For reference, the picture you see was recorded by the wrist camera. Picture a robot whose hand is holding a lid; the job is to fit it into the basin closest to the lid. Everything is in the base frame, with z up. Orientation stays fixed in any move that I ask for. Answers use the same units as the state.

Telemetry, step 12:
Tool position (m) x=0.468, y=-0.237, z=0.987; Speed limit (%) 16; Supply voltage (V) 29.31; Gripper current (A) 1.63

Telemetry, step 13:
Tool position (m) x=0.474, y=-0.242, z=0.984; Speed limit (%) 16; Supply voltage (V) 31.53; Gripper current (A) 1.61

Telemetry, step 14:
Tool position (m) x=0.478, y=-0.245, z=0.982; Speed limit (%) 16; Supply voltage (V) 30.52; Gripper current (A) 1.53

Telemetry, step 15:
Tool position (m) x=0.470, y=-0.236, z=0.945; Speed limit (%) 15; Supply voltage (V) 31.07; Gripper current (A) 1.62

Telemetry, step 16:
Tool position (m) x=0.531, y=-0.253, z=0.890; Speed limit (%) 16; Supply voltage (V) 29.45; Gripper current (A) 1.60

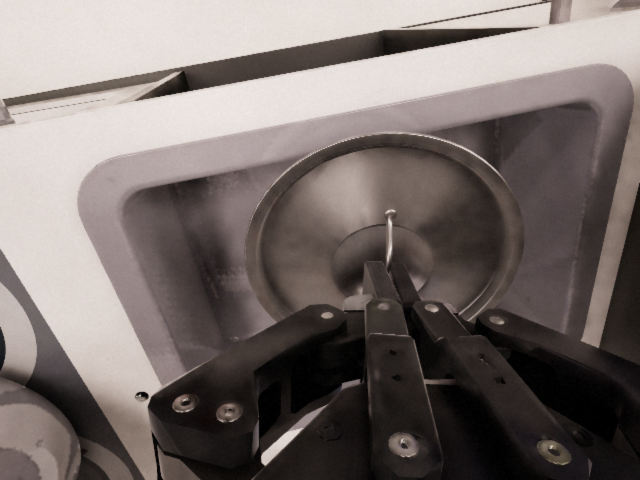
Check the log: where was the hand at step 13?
x=0.474, y=-0.242, z=0.984
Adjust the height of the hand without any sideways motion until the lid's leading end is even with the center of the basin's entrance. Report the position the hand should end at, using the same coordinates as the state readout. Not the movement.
x=0.531, y=-0.253, z=0.872
